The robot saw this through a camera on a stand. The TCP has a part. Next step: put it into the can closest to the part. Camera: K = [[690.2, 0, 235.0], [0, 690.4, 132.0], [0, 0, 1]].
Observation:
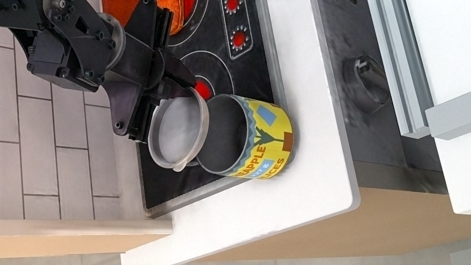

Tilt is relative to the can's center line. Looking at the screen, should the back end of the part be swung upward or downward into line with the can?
downward
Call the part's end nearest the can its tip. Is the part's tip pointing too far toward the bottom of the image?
Yes
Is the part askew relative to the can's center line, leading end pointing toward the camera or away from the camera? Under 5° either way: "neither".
neither
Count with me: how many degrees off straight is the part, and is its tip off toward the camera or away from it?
3 degrees, toward the camera.
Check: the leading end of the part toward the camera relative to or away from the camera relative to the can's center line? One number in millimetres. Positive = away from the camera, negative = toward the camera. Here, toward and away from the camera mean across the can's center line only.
17.4
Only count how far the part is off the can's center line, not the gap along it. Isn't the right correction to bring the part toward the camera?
Yes
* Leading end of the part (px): [183, 129]
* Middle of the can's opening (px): [219, 133]
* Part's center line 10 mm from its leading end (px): [173, 126]
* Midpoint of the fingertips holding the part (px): [182, 89]
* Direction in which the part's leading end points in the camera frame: [0.71, 0.23, 0.66]
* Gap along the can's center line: 21.2 mm
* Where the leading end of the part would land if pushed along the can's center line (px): [204, 132]
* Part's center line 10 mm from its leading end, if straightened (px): [173, 127]
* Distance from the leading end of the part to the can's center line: 17.4 mm
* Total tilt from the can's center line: 7°
